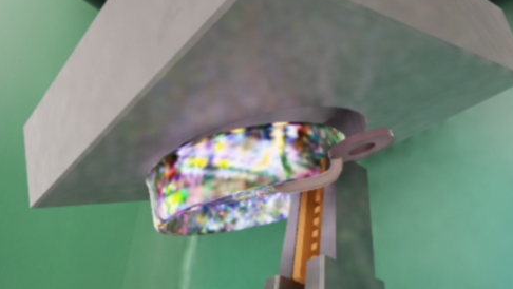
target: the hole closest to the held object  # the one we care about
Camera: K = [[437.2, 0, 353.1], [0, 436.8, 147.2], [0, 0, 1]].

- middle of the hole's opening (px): [272, 149]
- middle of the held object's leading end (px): [251, 158]
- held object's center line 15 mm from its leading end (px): [259, 196]
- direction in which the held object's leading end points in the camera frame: [-0.26, -0.92, 0.27]
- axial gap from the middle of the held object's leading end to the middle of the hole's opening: 1.6 mm
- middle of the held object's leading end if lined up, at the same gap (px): [273, 153]
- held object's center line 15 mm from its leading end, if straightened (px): [259, 196]
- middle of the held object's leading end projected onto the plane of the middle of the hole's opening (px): [250, 155]

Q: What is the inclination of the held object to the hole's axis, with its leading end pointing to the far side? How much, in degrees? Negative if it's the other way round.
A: 1.0

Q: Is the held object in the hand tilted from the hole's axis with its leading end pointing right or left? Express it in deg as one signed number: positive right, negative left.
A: 0.4

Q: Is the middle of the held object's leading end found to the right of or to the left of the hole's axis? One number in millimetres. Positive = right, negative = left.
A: -8.6

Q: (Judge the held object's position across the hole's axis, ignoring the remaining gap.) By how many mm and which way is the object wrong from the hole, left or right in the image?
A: 8.6 mm left
